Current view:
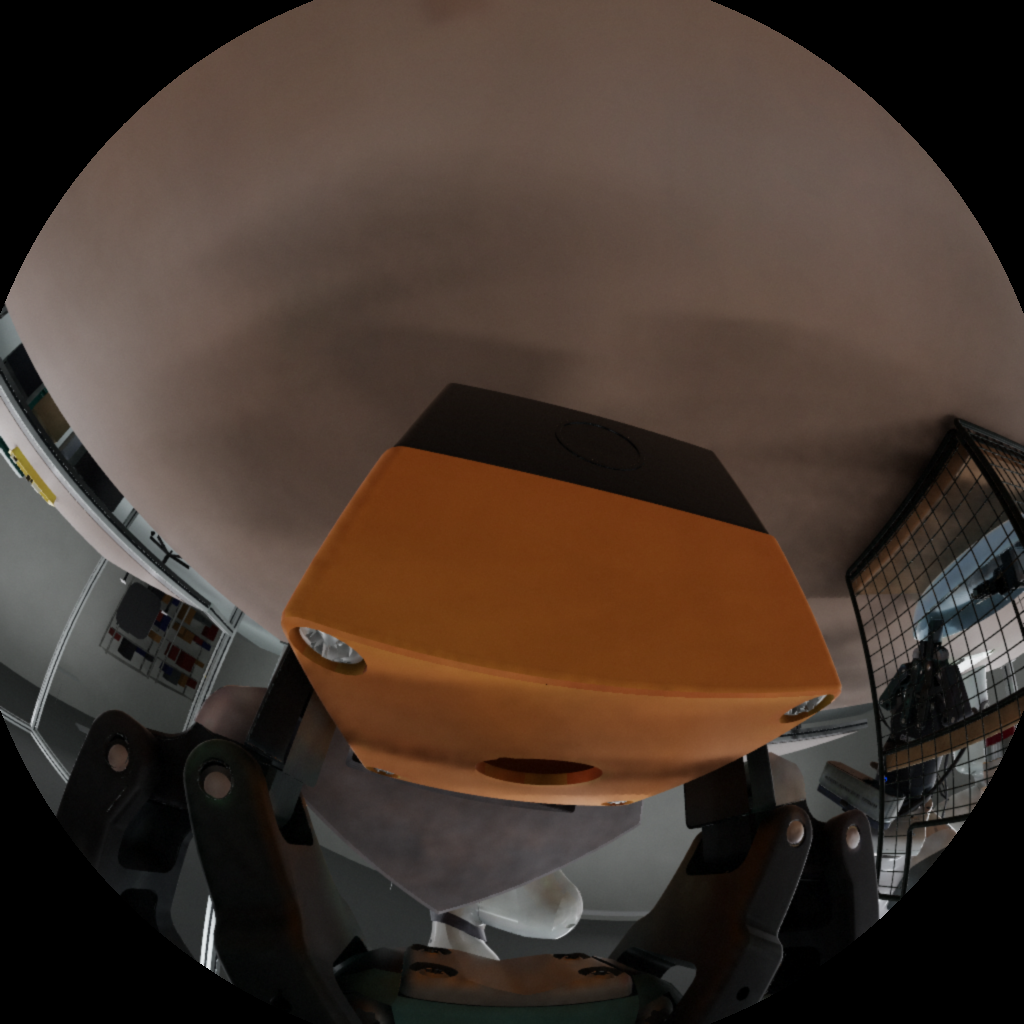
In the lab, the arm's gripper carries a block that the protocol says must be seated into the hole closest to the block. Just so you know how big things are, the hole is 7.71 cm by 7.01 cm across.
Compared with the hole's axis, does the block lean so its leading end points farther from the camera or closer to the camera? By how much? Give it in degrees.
Farther, 0.6°
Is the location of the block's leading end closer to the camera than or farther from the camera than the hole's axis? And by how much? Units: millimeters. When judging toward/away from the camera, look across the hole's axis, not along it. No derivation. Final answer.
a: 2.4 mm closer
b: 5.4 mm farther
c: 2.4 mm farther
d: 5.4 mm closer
c
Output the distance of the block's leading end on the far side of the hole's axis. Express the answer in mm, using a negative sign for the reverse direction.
2.4
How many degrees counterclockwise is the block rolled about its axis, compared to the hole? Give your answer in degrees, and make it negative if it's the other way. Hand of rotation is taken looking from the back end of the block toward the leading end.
1.5
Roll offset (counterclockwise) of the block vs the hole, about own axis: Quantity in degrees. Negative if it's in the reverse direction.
1.5
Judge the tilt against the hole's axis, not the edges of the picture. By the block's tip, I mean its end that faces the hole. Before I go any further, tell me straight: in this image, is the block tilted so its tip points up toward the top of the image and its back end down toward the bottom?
No
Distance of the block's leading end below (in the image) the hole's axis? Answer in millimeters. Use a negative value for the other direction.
1.9
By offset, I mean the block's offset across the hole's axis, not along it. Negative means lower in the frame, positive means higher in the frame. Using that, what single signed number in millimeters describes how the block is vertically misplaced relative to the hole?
-1.9 mm
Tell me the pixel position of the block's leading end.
[512, 696]
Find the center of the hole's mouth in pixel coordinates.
[488, 699]
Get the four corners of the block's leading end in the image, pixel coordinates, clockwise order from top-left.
[423, 591], [614, 628], [623, 806], [368, 771]
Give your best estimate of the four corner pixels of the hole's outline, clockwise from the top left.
[408, 574], [597, 635], [574, 813], [343, 765]
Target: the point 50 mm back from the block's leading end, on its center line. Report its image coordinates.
[563, 596]
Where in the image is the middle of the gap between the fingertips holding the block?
[550, 615]
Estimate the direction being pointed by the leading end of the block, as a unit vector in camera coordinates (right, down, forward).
[-0.20, 0.76, 0.62]
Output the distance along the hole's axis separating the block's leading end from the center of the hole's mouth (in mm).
16.1 mm
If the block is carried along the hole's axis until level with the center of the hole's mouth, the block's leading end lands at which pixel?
[496, 702]
